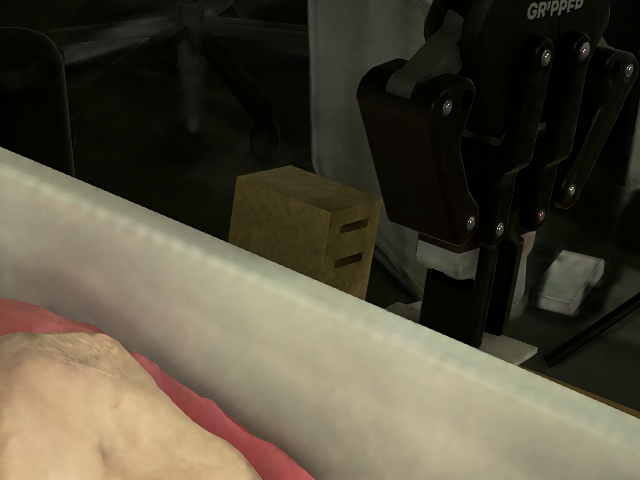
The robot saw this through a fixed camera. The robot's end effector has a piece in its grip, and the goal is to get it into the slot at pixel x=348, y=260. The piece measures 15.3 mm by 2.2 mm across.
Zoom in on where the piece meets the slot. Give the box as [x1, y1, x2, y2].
[240, 180, 530, 470]
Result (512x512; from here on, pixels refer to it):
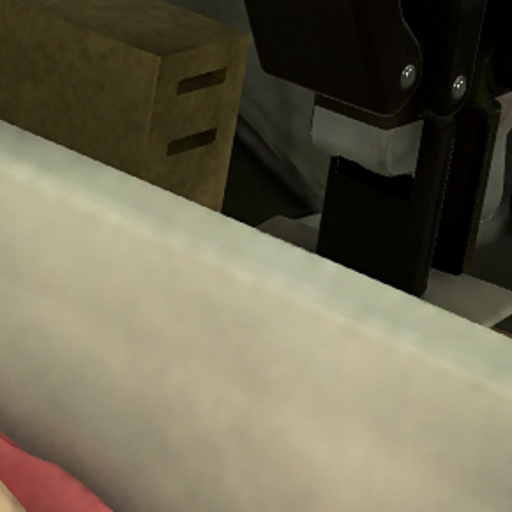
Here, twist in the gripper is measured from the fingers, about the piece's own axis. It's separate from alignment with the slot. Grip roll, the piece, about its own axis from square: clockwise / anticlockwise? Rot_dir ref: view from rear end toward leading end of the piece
anticlockwise
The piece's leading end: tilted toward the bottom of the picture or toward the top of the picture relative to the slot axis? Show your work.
Leading end at (260, 226)
50 mm back along its center line: (477, 305)
If it were straight, that would be at (475, 316)
The difference has a component of 11.0 px toward the top of the picture
At about 5.37 px/mm, that's 11.0 / 5.37 = 2.0 mm
Its rear end leans asin(2.0 / 50) = 2° that way, so its leading end points toward the bottom of the picture
So: down
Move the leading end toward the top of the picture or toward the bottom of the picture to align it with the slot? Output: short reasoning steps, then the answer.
Leading end at (260, 226), slot at (191, 141)
Gap along the axis ≈ 21.0 mm
Pushed straight in, it lands at (176, 191)
Its miss has a component of 52.2 px toward the bottom of the picture
Scale that way ≈ 5.0 px/mm
Offset = 52.2 / 5.0 = 10.4 mm
So: up
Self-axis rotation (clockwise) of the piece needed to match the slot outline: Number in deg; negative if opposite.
7
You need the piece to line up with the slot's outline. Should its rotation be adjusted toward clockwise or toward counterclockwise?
It should be adjusted toward clockwise.
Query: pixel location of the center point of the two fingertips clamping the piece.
(392, 277)
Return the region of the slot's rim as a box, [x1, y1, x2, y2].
[165, 127, 217, 157]
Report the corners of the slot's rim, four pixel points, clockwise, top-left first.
(168, 141), (217, 127), (214, 142), (165, 157)
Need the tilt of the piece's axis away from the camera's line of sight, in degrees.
59 degrees
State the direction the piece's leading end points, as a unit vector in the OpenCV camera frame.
[-0.79, -0.27, 0.56]
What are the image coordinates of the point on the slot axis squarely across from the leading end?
(276, 176)
